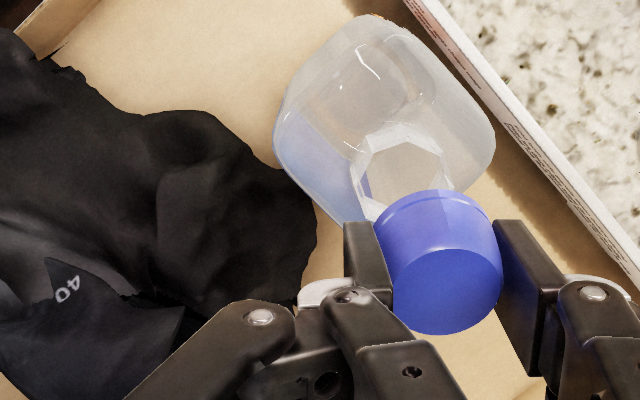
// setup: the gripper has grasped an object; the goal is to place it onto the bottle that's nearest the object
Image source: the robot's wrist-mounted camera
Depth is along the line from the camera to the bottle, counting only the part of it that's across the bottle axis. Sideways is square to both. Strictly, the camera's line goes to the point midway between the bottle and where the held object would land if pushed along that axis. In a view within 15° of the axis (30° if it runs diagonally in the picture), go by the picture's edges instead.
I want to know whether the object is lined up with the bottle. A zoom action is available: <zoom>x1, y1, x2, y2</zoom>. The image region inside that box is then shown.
<zoom>290, 60, 590, 360</zoom>
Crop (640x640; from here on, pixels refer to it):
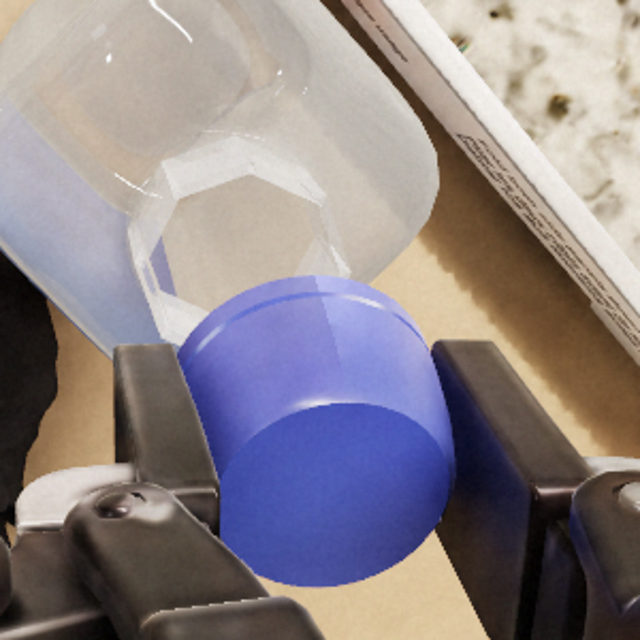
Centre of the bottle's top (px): (242, 267)
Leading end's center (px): (296, 385)
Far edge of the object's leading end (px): (342, 480)
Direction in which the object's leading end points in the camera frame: [-0.04, -0.51, 0.86]
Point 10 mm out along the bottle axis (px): (253, 290)
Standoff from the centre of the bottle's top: 5 mm
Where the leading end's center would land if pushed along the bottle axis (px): (289, 370)
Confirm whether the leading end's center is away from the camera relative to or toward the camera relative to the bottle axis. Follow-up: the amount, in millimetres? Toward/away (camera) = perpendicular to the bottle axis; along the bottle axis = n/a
Away, 15 mm
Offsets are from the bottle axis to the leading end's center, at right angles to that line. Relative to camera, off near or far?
Far
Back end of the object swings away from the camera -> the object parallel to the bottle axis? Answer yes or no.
No
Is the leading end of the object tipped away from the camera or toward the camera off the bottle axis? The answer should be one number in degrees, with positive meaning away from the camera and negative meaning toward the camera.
-13
